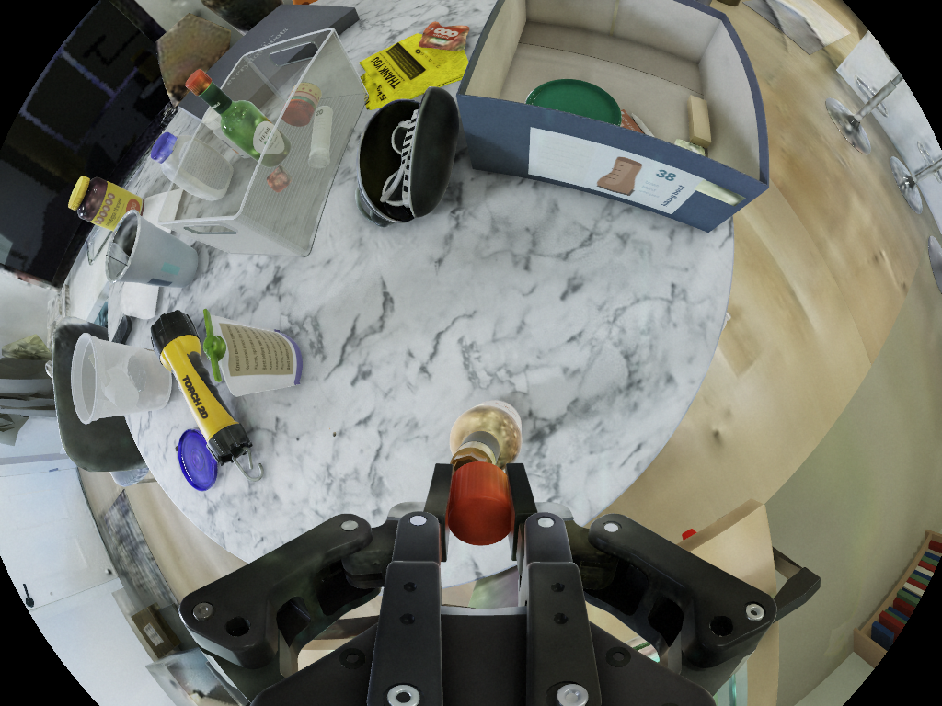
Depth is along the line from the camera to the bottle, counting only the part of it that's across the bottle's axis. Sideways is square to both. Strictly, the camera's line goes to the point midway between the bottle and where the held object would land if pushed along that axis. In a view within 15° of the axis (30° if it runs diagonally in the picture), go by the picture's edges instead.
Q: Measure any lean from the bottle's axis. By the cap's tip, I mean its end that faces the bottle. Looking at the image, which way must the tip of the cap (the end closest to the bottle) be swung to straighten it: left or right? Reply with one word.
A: right
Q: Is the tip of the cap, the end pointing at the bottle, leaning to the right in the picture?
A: No
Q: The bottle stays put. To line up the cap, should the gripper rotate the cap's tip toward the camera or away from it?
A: Rotate the tip 11° away from the camera.
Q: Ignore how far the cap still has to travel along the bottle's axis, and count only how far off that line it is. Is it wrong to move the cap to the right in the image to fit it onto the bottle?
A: Yes
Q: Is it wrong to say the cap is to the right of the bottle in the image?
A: No
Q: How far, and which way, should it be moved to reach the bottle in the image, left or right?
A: 6.4 mm left
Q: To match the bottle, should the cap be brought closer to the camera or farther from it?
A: Farther
